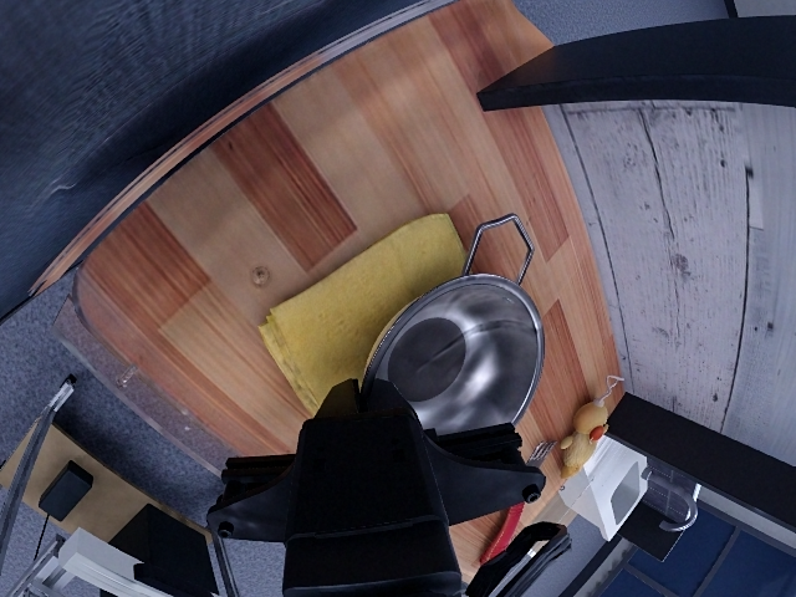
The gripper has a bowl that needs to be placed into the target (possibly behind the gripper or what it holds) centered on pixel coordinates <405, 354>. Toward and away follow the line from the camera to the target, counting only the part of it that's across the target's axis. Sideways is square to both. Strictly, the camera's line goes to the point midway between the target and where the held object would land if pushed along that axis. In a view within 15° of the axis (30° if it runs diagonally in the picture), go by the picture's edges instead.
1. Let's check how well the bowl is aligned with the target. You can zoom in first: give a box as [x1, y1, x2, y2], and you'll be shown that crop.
[150, 160, 540, 550]
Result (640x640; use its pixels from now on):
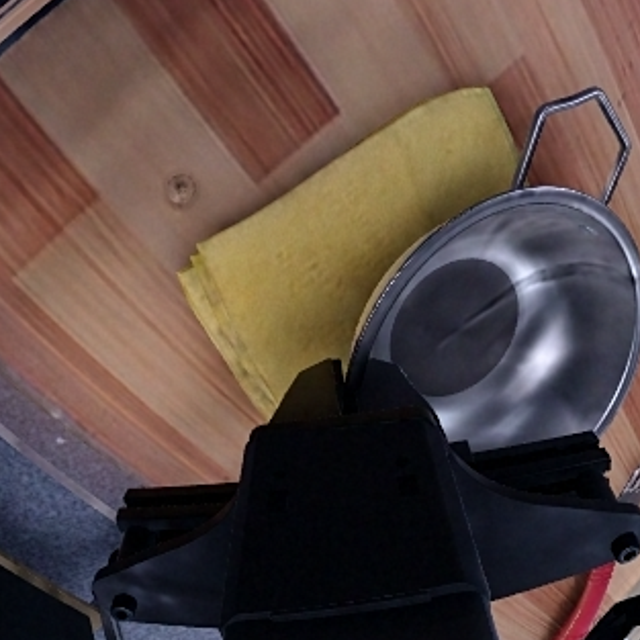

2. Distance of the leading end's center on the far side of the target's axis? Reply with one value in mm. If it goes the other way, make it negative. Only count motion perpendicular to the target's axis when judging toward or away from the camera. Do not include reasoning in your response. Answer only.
9

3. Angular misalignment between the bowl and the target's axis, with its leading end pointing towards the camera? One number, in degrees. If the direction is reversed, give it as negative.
-1

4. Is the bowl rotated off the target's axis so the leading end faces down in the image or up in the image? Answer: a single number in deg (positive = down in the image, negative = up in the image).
-3

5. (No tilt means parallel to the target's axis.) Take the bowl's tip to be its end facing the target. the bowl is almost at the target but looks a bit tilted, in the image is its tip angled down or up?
its tip is angled up.
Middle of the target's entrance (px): (419, 318)
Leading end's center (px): (456, 329)
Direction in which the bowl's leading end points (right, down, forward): [-0.46, -0.27, 0.84]
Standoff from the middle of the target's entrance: 5 mm
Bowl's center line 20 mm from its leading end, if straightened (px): (497, 355)
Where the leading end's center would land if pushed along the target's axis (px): (445, 322)
